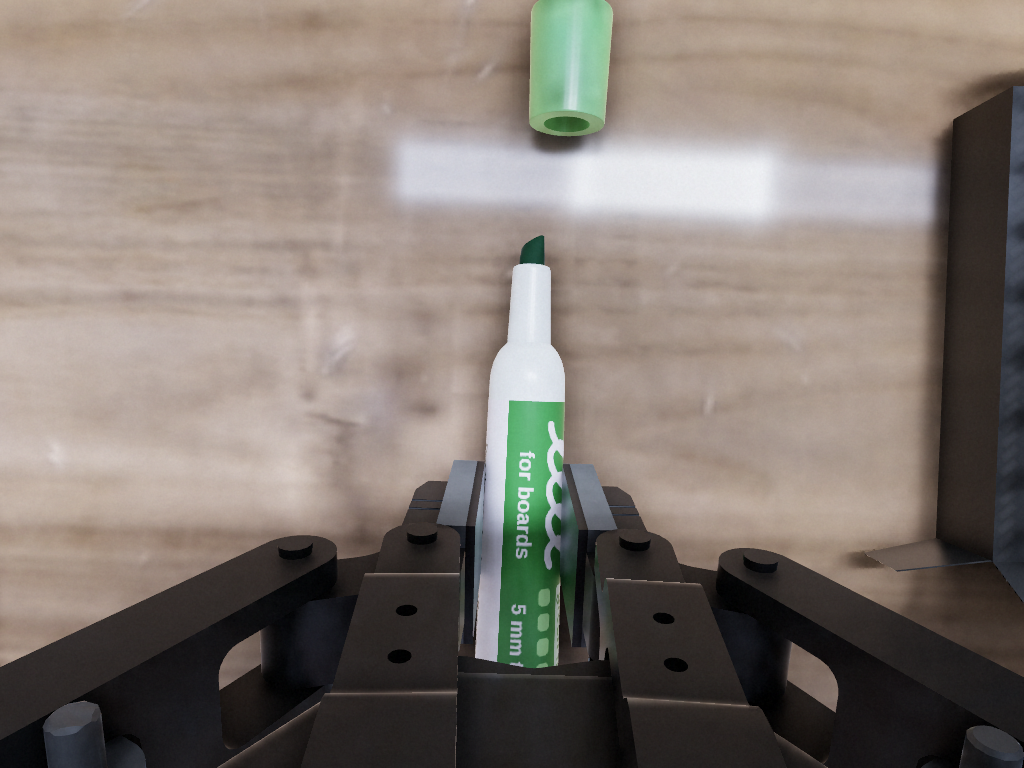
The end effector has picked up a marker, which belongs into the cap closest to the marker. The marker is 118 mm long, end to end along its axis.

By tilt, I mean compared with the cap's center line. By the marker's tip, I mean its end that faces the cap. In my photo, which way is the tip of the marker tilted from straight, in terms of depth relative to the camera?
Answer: Away from the camera
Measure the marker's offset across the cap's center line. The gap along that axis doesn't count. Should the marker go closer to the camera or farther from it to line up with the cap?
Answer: Closer
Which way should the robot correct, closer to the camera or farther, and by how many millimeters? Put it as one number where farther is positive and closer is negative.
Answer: -2.6 mm
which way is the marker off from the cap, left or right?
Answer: left
